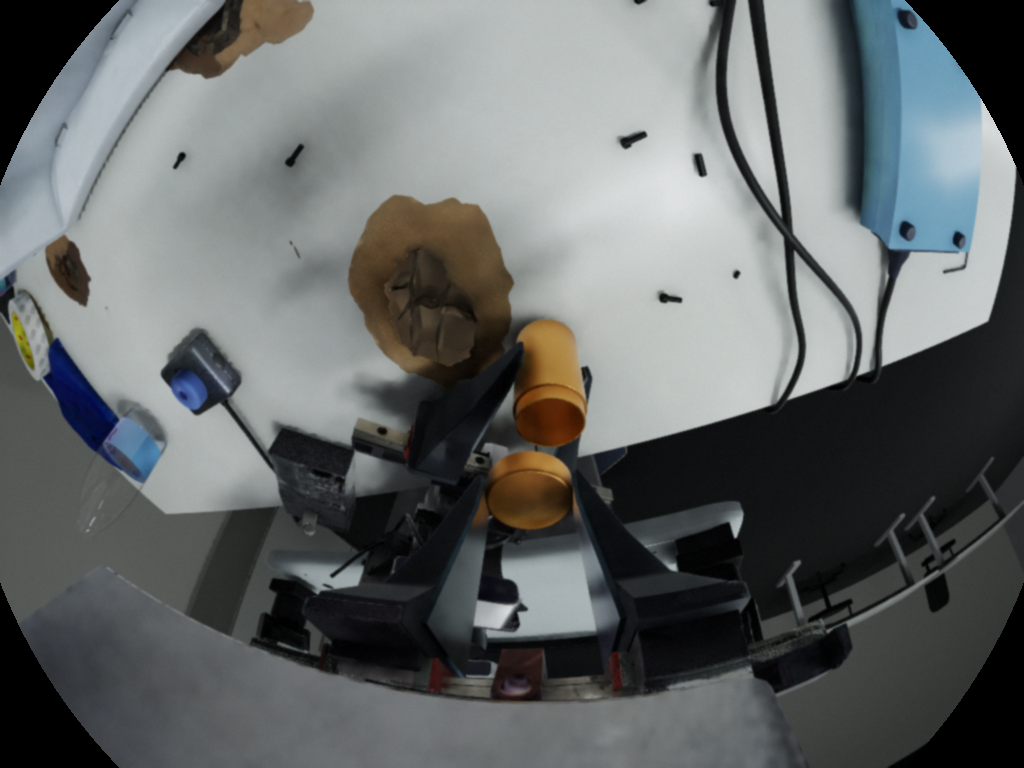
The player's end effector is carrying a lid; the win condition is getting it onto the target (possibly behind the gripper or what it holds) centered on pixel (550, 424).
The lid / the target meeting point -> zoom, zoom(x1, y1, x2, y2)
zoom(460, 370, 630, 540)
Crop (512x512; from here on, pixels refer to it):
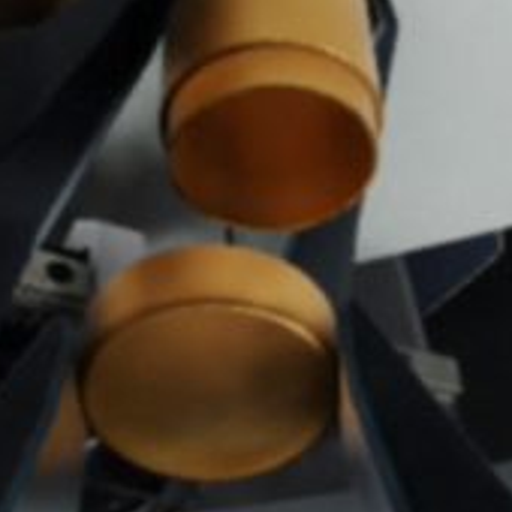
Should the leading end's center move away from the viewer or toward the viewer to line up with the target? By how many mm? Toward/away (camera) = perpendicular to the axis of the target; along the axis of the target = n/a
Toward, 4.8 mm
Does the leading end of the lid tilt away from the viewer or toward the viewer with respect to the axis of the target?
Away
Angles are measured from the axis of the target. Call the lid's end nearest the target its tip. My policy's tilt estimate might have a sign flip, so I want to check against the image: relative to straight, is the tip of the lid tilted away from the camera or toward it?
The tip is tilted away from the camera.
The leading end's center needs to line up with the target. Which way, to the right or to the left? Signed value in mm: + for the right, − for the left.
9.1
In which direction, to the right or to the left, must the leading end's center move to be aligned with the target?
Right
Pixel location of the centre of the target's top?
(273, 163)
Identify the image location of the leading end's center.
(209, 343)
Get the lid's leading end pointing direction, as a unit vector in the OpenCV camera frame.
[0.04, -0.47, 0.88]
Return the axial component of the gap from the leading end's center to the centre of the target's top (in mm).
27.7 mm
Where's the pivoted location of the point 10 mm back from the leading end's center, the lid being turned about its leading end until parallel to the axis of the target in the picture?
(208, 408)
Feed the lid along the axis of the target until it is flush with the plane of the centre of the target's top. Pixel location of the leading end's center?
(210, 187)
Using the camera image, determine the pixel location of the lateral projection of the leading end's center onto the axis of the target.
(280, 320)
